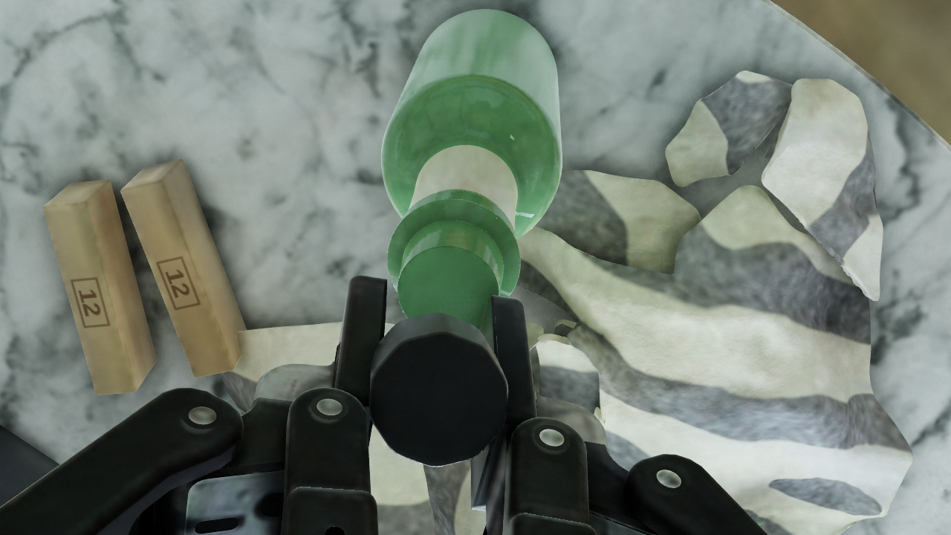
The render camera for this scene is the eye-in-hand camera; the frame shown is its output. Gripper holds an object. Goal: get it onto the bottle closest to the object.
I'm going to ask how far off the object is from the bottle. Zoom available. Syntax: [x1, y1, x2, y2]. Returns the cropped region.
[290, 185, 640, 535]
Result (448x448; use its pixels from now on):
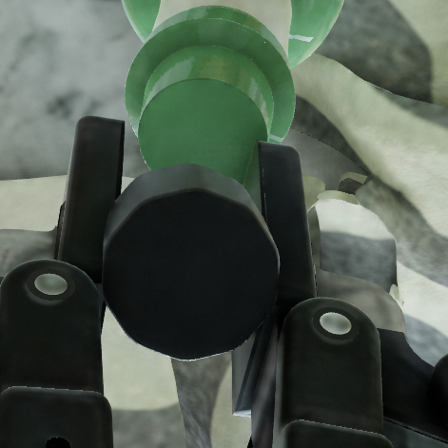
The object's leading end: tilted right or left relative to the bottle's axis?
Left
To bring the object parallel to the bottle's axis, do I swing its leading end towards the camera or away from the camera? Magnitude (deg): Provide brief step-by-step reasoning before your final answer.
If it were straight, the object would be seen about 29° from end-on
It's seen about 17° from end-on
Its back end leans 29 - 17 = 12° towards the camera, so its leading end points away from the camera
So: 12° towards
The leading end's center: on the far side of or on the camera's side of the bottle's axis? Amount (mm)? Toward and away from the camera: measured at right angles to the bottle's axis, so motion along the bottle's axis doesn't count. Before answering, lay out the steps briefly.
Leading end at [184, 244], bottle at [202, 138]
Gap along the axis ≈ 30.6 mm
Pushed straight on, it lands at [202, 148]
Its miss has a component of 10.2 px away from the camera
Scale that way ≈ 5.9 px/mm
Offset = 10.2 / 5.9 = 1.7 mm
So: 1.7 mm to the far side
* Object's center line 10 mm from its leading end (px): [187, 266]
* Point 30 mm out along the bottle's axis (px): [185, 231]
